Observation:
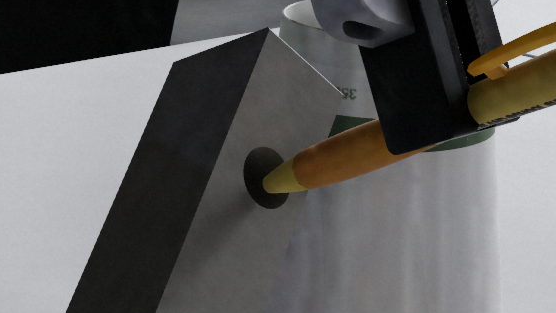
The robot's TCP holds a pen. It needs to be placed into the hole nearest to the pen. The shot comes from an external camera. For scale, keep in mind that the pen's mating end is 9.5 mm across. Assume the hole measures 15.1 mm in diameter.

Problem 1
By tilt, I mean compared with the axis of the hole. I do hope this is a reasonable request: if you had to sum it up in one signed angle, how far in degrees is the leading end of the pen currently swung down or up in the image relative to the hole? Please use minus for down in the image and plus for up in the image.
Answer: -3°
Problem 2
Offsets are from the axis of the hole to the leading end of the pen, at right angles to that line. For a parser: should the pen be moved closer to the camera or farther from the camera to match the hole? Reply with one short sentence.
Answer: It should be moved farther from the camera.
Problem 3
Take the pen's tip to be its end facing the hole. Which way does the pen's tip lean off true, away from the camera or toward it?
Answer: Away
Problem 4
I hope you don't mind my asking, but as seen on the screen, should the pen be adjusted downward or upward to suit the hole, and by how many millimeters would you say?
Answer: Upward, 2 mm
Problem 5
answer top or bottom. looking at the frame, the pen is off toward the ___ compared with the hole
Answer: bottom
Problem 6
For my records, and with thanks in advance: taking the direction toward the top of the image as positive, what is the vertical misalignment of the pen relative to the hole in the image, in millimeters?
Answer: -2 mm
